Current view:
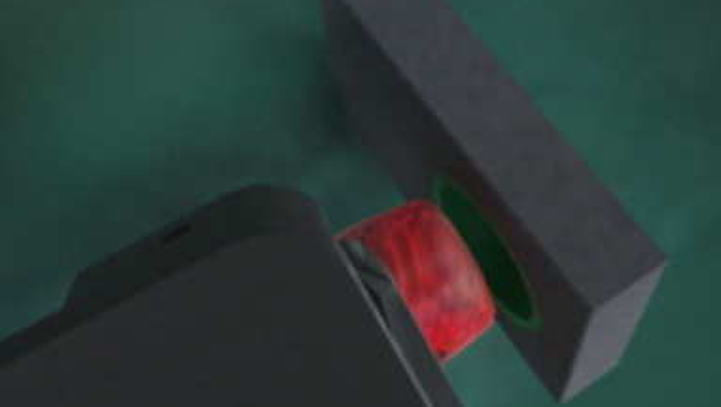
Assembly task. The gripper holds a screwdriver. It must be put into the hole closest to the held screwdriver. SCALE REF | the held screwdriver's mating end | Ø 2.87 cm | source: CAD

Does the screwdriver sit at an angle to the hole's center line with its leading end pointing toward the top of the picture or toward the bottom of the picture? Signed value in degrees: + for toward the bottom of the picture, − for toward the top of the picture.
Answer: 3

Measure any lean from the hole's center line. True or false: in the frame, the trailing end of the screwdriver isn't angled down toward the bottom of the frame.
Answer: True

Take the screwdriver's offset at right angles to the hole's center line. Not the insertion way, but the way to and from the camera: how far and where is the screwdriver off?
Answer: 14.7 mm too close to the camera

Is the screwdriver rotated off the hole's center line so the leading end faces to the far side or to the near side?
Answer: near side

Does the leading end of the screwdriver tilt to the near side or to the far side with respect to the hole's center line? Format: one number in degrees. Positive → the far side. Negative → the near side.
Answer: -4

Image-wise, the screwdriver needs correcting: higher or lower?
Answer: Lower

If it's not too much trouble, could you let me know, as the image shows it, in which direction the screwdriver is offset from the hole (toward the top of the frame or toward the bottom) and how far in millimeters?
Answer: Toward the top of the frame, 1.6 mm
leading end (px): (462, 257)
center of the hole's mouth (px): (484, 253)
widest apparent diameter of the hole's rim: 159 px
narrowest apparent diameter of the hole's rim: 38 px
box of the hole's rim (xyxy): [439, 185, 532, 320]
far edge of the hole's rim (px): (469, 262)
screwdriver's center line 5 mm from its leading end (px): (439, 271)
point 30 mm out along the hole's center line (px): (355, 336)
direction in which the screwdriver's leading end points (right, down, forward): [0.86, -0.49, 0.17]
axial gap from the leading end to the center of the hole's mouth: 7.4 mm
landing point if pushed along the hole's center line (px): (496, 235)
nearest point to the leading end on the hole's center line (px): (453, 273)
